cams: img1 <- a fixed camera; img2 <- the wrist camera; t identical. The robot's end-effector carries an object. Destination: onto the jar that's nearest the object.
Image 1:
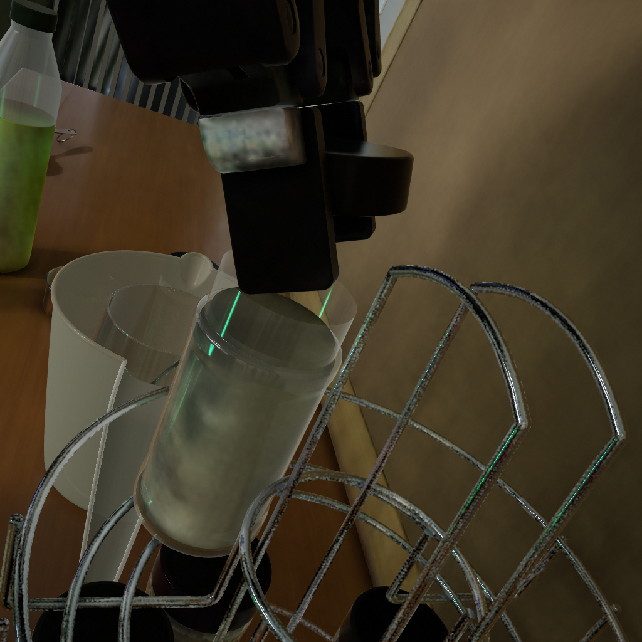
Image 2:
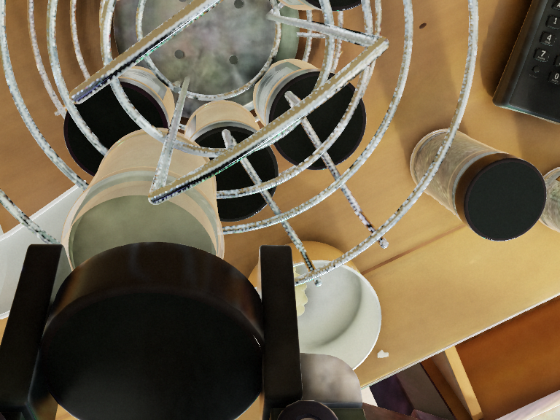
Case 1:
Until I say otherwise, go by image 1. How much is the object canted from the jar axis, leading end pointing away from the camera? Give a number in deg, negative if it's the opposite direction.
-6
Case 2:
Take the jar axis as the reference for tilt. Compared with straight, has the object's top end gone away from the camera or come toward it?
Away
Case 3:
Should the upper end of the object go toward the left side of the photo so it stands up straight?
No
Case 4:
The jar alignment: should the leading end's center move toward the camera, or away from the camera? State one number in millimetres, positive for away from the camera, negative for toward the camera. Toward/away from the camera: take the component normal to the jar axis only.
6.5
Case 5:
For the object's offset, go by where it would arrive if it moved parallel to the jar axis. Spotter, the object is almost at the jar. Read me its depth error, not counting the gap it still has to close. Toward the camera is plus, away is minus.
+6.5 mm
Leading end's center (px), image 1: [316, 196]
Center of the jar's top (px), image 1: [274, 322]
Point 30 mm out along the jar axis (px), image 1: [312, 228]
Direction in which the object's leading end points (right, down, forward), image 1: [-0.11, 0.93, 0.35]
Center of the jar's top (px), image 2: [143, 252]
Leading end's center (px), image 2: [161, 325]
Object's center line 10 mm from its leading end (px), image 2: [156, 360]
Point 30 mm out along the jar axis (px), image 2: [133, 300]
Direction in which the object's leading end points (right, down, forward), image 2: [-0.06, -0.55, 0.83]
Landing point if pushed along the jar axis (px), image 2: [168, 256]
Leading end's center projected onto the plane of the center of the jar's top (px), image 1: [262, 329]
